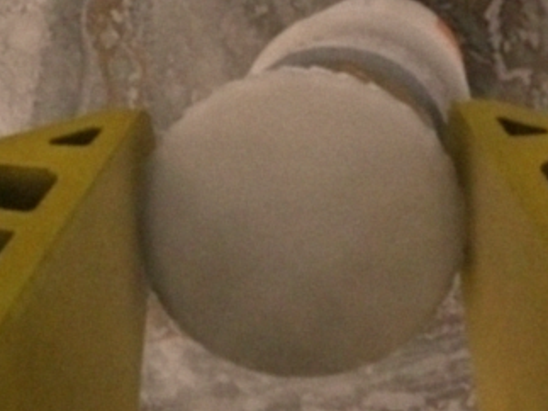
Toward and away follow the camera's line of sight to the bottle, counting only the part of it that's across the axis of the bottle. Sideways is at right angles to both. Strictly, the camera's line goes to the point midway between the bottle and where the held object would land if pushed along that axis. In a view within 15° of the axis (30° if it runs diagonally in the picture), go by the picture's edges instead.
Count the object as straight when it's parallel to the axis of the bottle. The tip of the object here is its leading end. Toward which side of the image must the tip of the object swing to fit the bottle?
Right

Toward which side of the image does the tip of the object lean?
Left

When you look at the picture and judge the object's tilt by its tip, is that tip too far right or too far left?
The tip is too far left.

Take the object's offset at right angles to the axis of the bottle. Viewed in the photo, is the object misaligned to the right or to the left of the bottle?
Left

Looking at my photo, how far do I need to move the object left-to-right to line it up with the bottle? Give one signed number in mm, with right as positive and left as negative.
+0.9 mm

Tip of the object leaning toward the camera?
No

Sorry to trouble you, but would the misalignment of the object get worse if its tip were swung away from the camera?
Yes

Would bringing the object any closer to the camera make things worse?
No

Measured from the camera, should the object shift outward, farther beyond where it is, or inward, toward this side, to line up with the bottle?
Inward
